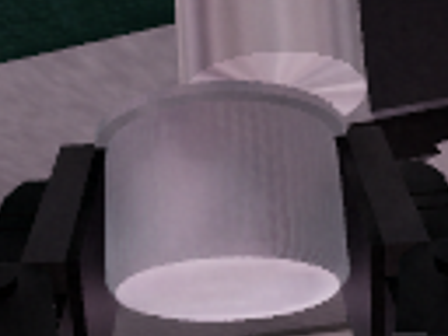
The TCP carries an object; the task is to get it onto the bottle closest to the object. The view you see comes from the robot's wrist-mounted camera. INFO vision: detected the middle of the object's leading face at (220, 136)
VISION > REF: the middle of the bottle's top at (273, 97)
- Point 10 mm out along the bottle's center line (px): (278, 163)
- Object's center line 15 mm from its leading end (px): (225, 239)
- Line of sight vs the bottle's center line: 64 degrees
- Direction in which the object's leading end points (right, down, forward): [-0.03, -0.88, 0.46]
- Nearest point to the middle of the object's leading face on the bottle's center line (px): (276, 133)
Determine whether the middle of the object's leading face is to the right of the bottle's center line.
No
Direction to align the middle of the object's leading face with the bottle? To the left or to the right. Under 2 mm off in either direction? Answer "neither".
Right
